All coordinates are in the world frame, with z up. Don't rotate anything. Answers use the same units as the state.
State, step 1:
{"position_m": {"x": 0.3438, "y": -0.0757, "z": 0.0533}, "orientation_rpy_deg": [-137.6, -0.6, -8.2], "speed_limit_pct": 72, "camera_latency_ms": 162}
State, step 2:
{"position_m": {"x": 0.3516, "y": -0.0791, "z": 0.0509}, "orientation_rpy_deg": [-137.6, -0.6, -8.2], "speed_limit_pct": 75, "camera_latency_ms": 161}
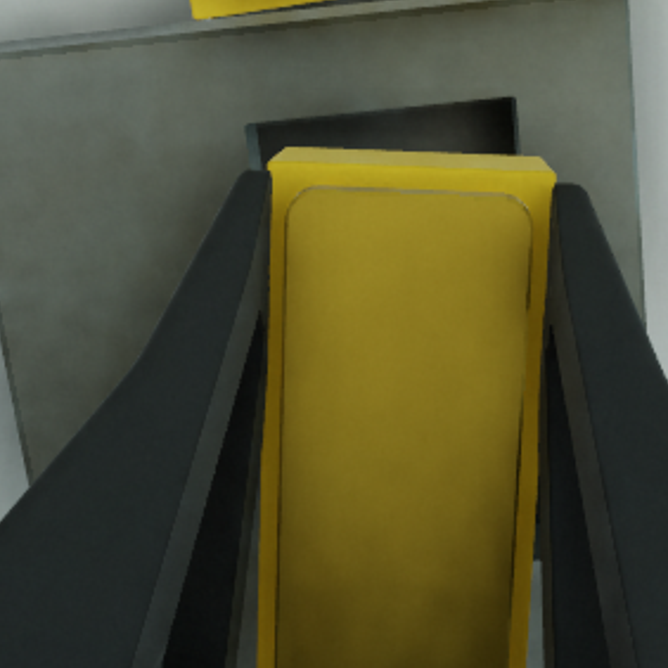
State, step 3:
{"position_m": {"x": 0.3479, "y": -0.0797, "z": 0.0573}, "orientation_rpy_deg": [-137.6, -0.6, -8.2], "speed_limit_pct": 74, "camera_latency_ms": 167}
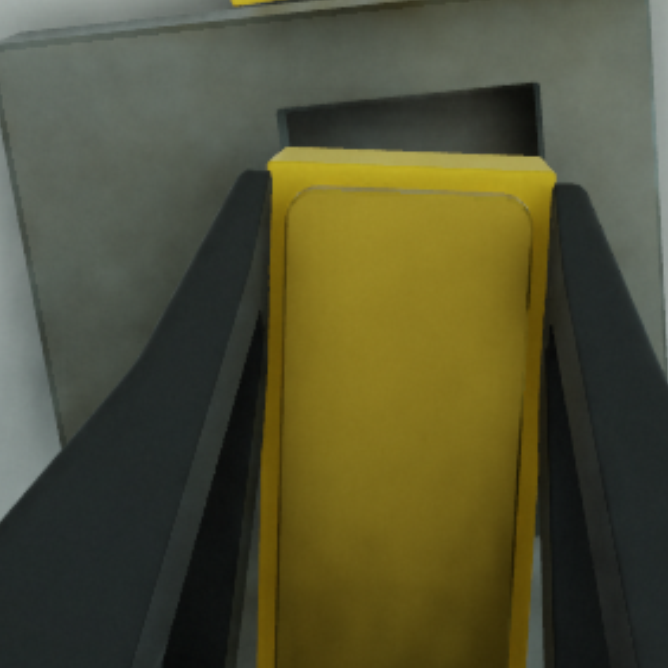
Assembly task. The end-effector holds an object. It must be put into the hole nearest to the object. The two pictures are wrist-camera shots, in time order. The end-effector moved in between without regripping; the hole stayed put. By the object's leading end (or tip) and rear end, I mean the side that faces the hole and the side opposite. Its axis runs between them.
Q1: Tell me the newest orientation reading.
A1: [-137.6, -0.6, -8.2]
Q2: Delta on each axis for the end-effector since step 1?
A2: {"x": 0.0041, "y": -0.0040, "z": 0.0040}
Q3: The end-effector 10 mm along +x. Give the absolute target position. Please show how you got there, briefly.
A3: Now at {"x": 0.3479, "y": -0.0797, "z": 0.0573}
Move by {"x": 0.0100, "y": 0.0000, "z": 0.0000}
x: 0.3479 + 0.0100 = 0.3579
y: -0.0797 + 0.0000 = -0.0797
z: 0.0573 + 0.0000 = 0.0573
Final answer: {"x": 0.3579, "y": -0.0797, "z": 0.0573}
